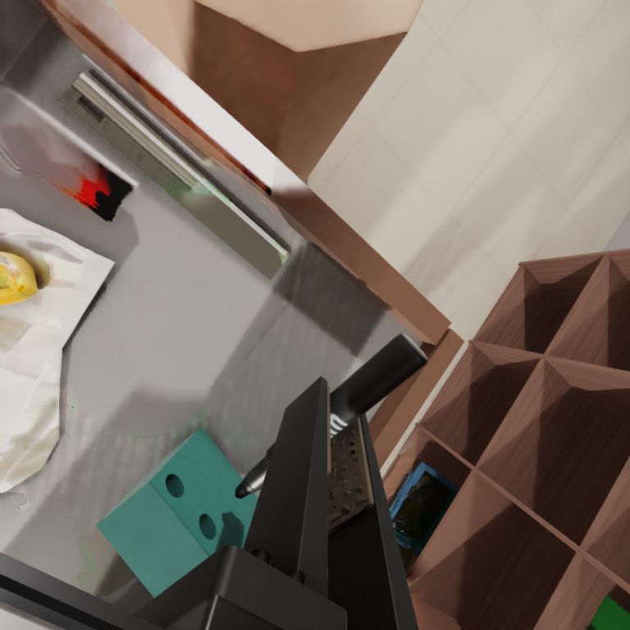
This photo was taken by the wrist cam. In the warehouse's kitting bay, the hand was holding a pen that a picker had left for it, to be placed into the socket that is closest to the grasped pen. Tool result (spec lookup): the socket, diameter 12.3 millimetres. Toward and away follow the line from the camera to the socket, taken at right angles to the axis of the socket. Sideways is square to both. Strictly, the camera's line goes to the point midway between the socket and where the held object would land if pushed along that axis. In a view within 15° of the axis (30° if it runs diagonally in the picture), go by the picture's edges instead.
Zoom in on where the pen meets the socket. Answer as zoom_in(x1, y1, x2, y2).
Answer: zoom_in(200, 460, 300, 560)
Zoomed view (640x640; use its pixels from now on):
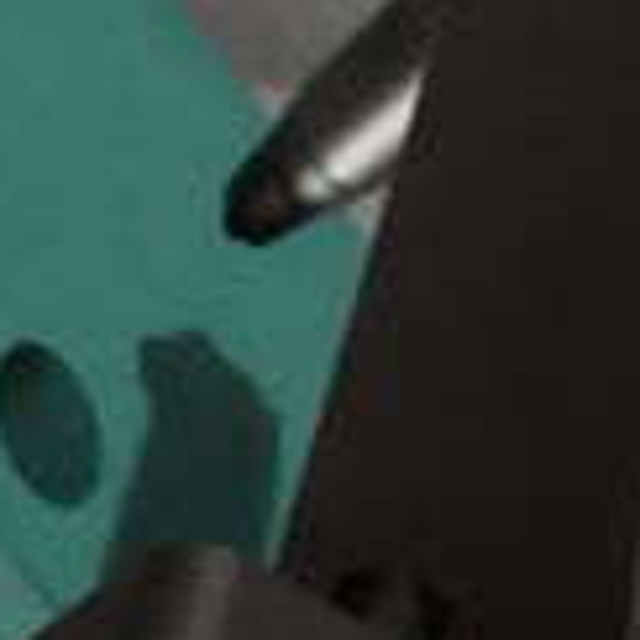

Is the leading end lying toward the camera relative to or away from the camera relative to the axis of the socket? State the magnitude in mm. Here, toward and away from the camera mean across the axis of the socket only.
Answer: away, 7.5 mm

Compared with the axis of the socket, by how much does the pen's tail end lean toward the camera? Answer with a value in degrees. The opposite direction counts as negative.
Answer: 25

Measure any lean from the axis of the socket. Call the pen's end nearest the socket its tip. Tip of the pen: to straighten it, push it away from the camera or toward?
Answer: Toward
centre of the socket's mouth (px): (48, 423)
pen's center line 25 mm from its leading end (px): (413, 73)
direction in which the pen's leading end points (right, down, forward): [-0.67, 0.69, 0.28]
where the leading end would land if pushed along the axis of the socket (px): (79, 358)
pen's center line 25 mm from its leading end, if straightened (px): (466, 18)
